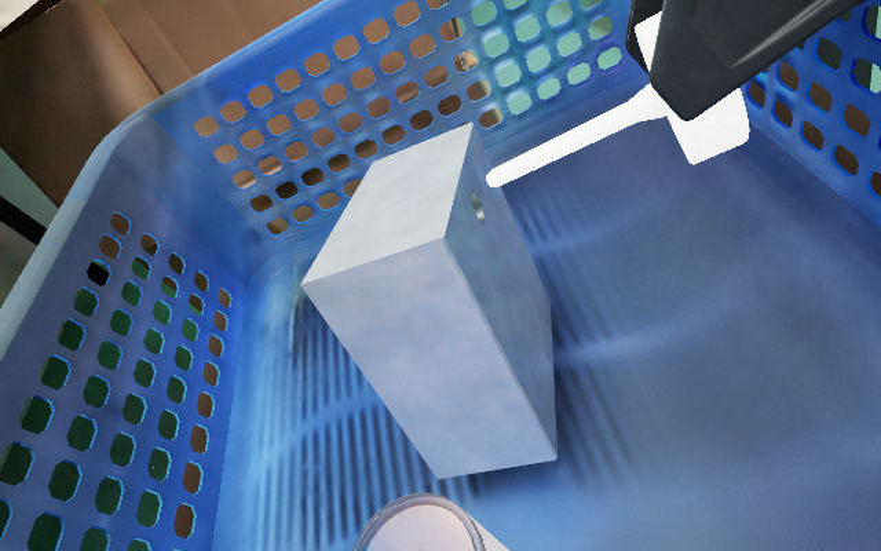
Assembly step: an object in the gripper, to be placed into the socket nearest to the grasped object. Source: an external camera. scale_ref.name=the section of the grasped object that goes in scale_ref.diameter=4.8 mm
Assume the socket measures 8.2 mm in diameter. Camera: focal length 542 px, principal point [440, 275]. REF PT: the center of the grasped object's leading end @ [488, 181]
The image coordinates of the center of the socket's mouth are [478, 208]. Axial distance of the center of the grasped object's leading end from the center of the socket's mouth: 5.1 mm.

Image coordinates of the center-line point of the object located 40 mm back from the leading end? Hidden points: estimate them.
[641, 107]
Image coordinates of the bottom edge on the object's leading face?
[492, 188]
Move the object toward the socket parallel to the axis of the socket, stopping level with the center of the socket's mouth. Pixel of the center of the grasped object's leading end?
[471, 187]
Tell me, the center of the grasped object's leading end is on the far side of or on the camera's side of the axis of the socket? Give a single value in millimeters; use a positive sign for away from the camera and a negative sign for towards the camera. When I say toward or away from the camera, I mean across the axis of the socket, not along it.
-0.2
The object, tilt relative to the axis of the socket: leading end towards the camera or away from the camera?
away
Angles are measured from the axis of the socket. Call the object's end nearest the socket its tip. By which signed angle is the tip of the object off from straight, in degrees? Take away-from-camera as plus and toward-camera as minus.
+3°
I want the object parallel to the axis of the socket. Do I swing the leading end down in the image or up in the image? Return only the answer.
up
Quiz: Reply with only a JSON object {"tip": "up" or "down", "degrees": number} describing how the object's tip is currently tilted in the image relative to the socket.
{"tip": "down", "degrees": 6}
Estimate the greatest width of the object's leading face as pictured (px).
16 px
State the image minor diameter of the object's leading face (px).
4 px
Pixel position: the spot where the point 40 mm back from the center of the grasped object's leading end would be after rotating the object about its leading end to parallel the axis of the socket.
[647, 124]
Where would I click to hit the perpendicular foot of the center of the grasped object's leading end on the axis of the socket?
[495, 201]
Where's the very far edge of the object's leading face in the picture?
[490, 180]
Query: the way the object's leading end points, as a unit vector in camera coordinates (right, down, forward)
[-0.84, 0.36, 0.40]
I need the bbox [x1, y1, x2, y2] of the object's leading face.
[484, 173, 492, 188]
